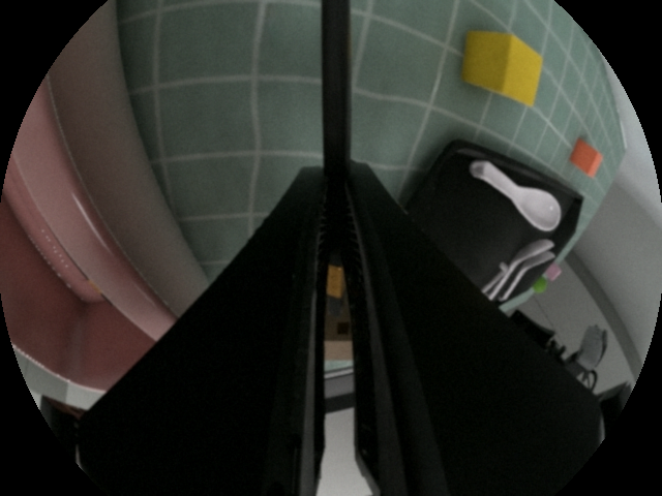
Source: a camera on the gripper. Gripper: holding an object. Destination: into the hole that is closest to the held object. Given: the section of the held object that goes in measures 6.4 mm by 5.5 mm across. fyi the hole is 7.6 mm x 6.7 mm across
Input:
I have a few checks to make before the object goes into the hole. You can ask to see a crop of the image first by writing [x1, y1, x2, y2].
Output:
[280, 260, 390, 370]
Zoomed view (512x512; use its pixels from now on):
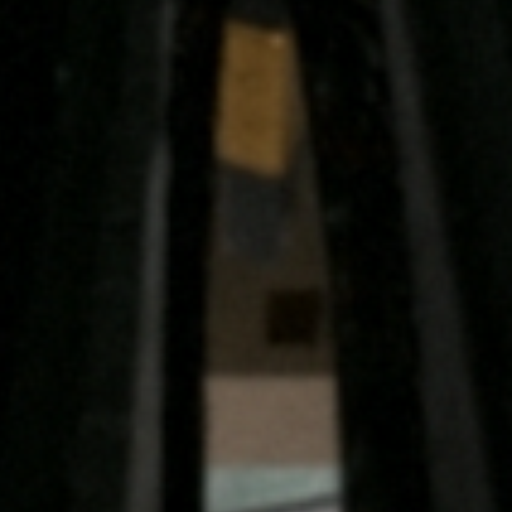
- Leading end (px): (261, 236)
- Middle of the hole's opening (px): (294, 318)
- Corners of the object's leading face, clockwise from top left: (247, 201), (299, 218), (277, 273), (223, 255)
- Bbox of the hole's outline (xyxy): [264, 288, 326, 349]
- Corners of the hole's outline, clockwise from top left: (264, 288), (323, 288), (326, 349), (264, 349)
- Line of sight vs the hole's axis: 25°
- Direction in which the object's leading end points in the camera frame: [0.01, 0.69, 0.73]
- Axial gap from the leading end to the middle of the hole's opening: 18.5 mm
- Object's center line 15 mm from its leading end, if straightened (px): (263, 151)
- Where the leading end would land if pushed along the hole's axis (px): (260, 316)
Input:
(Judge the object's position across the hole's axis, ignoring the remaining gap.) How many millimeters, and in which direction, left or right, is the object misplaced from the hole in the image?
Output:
3.8 mm, left
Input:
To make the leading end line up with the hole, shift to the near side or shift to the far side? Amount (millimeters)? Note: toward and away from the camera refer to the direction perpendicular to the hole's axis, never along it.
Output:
0.0 mm
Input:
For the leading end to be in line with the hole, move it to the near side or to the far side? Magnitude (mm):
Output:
0.0 mm
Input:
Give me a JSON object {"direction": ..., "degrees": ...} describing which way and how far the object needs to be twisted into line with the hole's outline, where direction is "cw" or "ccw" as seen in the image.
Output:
{"direction": "ccw", "degrees": 21}
